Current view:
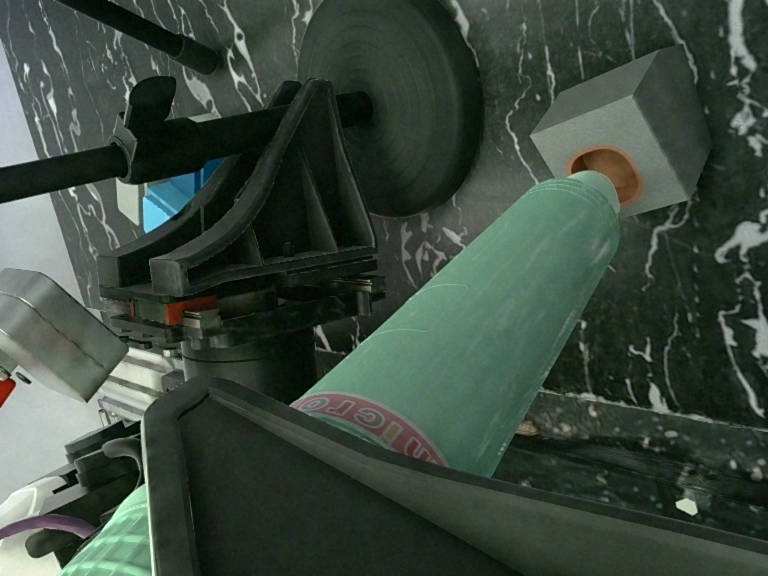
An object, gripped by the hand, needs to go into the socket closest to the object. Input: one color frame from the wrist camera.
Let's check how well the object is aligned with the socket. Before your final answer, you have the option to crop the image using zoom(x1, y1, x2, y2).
zoom(430, 70, 720, 360)
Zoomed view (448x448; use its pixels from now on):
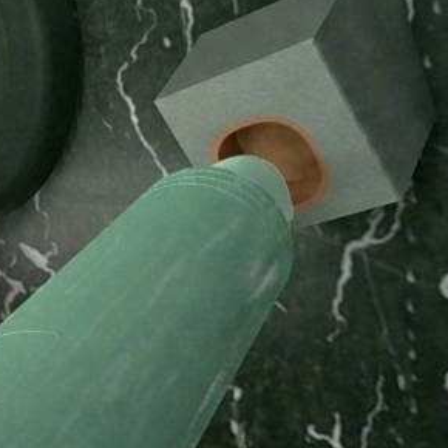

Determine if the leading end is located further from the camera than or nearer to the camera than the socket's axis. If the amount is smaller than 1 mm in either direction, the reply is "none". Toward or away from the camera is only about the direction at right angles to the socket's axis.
Nearer

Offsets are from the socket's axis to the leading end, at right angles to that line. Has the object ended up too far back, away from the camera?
No

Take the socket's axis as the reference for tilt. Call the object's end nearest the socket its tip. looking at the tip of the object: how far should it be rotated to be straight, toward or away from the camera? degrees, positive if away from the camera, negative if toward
-18°

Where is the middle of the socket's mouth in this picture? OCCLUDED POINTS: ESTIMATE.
(269, 167)

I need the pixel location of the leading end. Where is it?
(250, 193)

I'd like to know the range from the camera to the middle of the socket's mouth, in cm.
28.4 cm

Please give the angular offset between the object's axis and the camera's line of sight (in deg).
20

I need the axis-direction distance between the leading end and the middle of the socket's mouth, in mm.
13.6

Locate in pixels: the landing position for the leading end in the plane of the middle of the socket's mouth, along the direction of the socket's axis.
(269, 159)

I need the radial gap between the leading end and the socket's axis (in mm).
1.9
